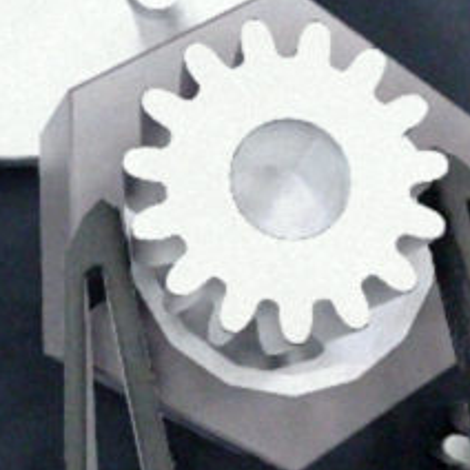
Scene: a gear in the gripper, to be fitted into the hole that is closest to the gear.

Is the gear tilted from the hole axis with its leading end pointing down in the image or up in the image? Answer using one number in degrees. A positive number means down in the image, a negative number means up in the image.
8

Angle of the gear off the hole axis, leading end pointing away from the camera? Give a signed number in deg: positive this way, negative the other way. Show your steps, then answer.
Leading end at (267, 215)
20 mm back along its center line: (285, 188)
If it were straight, that would be at (315, 200)
The difference has a component of 24.3 px towards the camera
At about 7.05 px/mm, that's 24.3 / 7.05 = 3.4 mm
Its tail end leans asin(3.4 / 20) = 10° that way, so its leading end points away from the camera
=> 10

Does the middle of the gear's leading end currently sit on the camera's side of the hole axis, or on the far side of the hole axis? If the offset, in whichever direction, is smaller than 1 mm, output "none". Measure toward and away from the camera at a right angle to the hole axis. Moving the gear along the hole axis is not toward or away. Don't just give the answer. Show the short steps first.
Leading end at (267, 215), hole at (291, 229)
Gap along the axis ≈ 7.0 mm
Pushed straight in, it lands at (253, 220)
Its miss has a component of 33.3 px towards the camera
Scale that way ≈ 5.96 px/mm
Offset = 33.3 / 5.96 = 5.6 mm
=> Camera's side
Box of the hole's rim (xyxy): [145, 83, 419, 374]
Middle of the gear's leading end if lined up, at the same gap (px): (306, 225)
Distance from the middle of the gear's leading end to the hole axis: 6.4 mm
